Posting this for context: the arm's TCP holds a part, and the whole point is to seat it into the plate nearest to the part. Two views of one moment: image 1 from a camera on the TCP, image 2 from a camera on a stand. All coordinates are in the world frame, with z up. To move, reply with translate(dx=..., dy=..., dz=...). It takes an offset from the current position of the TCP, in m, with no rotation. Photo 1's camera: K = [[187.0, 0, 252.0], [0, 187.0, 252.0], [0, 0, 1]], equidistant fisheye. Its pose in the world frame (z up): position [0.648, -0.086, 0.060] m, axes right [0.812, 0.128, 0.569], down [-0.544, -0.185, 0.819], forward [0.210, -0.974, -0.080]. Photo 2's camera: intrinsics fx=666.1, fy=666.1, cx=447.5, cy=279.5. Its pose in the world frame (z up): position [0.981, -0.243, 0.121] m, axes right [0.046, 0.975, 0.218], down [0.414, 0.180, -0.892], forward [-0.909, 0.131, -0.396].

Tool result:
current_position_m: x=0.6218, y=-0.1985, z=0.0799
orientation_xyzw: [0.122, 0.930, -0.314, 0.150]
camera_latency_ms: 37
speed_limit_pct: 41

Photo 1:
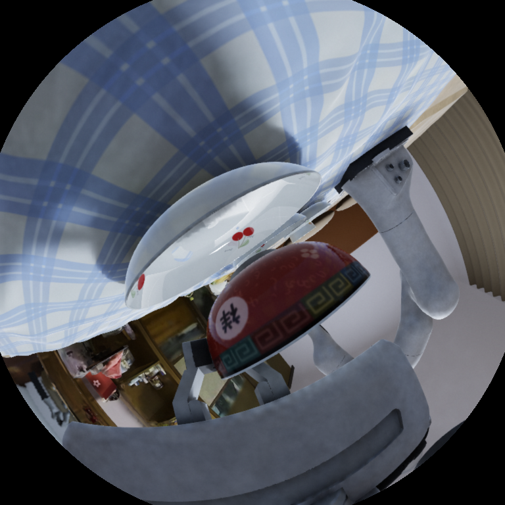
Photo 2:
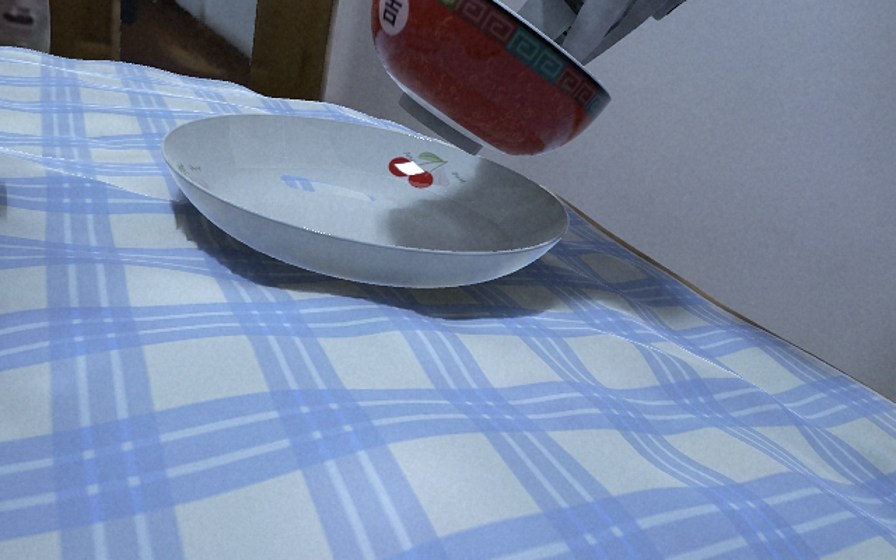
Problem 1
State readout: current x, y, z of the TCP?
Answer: x=0.6218, y=-0.1985, z=0.0799
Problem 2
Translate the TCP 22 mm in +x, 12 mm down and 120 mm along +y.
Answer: translate(dx=0.0220, dy=0.1200, dz=-0.0120)
